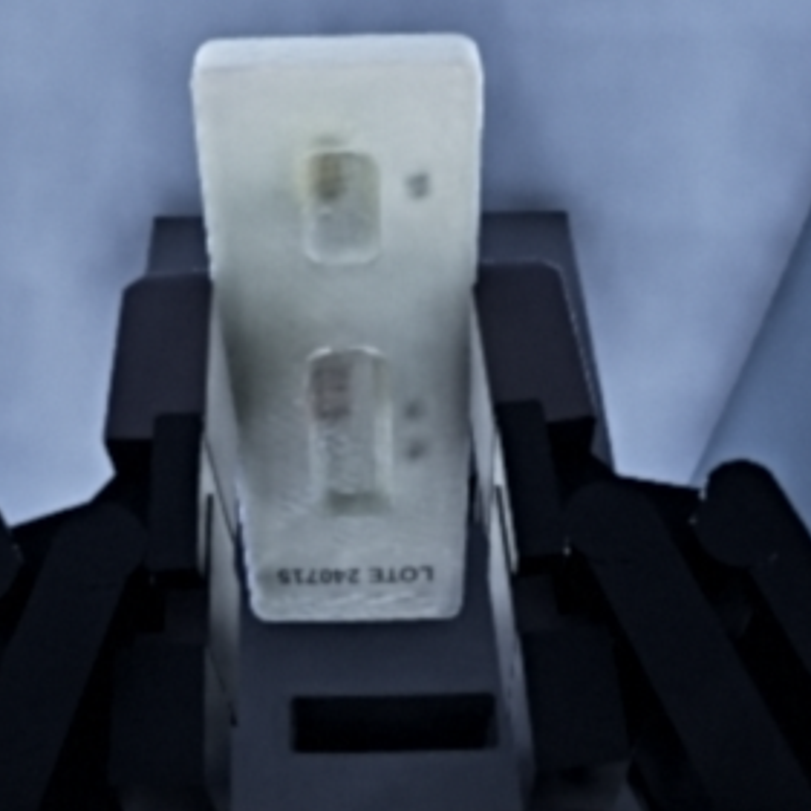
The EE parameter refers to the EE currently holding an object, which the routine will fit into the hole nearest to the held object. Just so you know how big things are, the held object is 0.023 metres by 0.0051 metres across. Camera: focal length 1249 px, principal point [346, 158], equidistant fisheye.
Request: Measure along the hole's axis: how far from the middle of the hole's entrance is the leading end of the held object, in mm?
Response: 22.4 mm

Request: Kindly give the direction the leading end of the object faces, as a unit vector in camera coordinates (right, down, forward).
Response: [0.03, 0.86, 0.51]

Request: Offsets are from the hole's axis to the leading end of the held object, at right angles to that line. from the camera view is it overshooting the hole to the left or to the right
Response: to the left

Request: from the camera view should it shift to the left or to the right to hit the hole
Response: to the right

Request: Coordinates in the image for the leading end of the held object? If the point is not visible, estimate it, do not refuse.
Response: [357, 604]

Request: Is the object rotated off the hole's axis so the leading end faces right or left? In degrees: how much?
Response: Right, 1 degree

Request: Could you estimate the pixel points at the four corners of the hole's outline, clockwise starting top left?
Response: [289, 696], [495, 691], [499, 748], [288, 753]

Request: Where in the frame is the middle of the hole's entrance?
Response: [393, 723]

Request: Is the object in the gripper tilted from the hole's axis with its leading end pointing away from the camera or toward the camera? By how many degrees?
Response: Toward, 10 degrees

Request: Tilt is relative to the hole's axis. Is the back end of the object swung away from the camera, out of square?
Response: Yes

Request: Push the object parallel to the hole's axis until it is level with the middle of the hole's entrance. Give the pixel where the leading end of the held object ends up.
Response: [358, 686]

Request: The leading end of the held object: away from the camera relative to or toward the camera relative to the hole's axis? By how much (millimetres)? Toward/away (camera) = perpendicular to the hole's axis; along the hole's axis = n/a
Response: Away, 5.1 mm

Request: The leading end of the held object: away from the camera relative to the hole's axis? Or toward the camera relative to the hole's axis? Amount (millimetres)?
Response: Away, 5.1 mm
